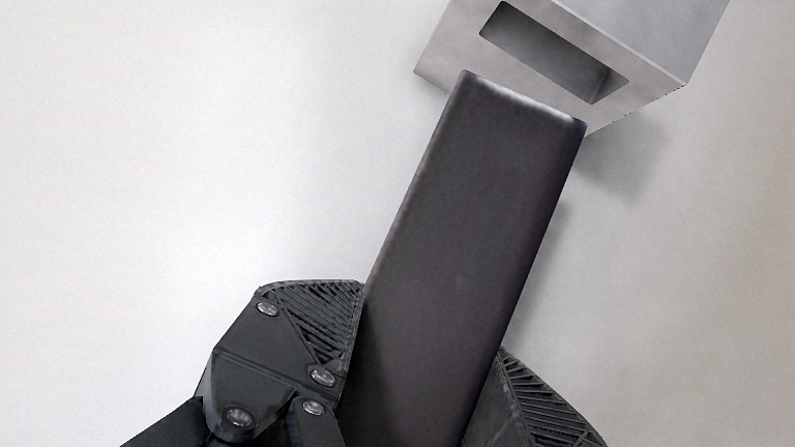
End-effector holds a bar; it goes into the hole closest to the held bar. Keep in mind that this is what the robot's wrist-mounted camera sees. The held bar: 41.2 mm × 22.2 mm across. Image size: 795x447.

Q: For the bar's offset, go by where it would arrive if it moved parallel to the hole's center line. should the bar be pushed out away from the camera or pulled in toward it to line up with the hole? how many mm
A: pulled in toward the camera, 11.1 mm

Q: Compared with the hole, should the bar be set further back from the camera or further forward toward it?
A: Further forward

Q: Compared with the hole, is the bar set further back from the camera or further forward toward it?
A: Further back

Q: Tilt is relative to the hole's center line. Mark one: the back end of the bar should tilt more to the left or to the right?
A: left

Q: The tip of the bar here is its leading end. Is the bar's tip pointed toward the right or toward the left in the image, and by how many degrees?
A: Toward the left, 6°

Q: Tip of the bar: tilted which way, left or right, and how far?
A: 6° to the left

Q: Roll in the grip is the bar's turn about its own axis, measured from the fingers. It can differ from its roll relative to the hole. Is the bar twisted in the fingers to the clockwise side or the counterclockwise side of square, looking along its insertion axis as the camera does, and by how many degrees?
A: the counterclockwise side, 5 degrees

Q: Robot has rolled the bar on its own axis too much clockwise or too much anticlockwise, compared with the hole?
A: anticlockwise

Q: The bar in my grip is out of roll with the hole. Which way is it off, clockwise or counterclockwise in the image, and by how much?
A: Counterclockwise, by 7°.

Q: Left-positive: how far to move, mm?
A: -1.3 mm
